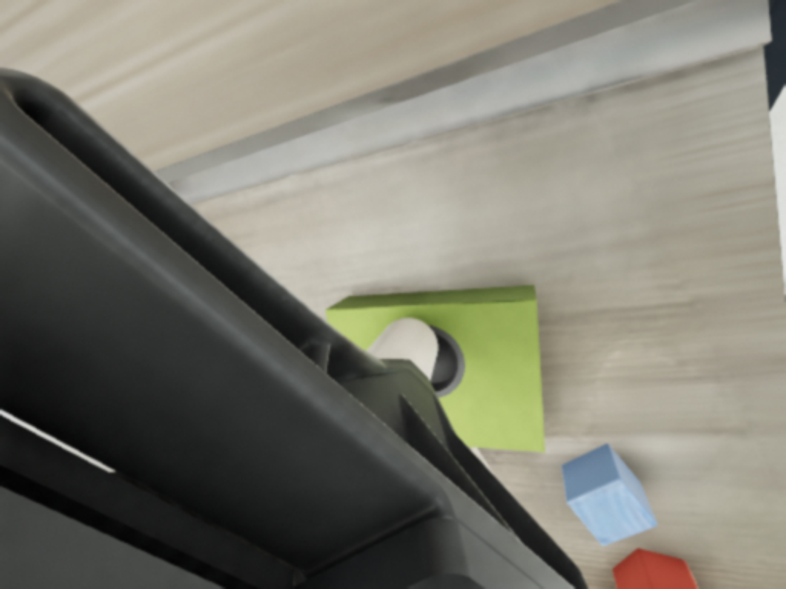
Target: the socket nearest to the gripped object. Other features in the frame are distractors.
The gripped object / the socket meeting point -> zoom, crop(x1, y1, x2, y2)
crop(340, 270, 520, 450)
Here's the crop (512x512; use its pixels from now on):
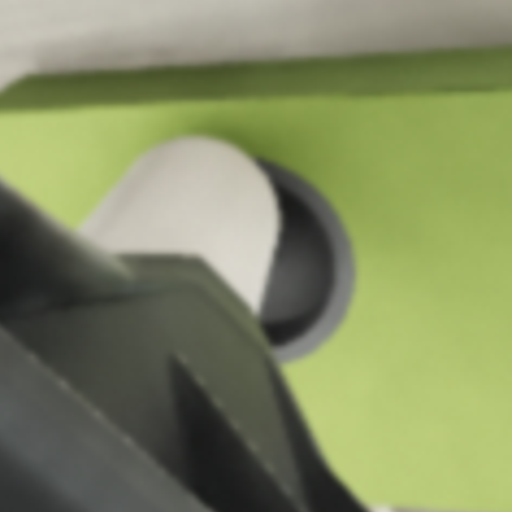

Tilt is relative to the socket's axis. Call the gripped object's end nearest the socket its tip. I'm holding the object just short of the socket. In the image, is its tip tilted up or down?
Down

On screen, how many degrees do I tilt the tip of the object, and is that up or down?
5°, up

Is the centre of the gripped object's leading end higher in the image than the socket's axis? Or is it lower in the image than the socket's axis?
higher

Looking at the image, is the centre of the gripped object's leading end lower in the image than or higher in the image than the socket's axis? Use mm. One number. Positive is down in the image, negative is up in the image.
-9

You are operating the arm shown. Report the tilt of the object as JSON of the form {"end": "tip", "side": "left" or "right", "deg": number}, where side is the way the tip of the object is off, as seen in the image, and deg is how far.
{"end": "tip", "side": "left", "deg": 7}

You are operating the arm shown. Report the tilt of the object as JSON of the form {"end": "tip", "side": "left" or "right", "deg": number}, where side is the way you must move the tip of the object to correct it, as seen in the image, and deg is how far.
{"end": "tip", "side": "right", "deg": 7}

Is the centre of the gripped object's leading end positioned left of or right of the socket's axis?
left

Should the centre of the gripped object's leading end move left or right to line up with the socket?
right
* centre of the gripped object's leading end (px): [196, 217]
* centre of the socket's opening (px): [242, 263]
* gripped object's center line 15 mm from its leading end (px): [182, 243]
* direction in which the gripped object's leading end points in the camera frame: [0.19, -0.16, 0.97]
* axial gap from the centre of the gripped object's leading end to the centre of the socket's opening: 3 mm
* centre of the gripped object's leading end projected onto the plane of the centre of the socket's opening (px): [201, 210]
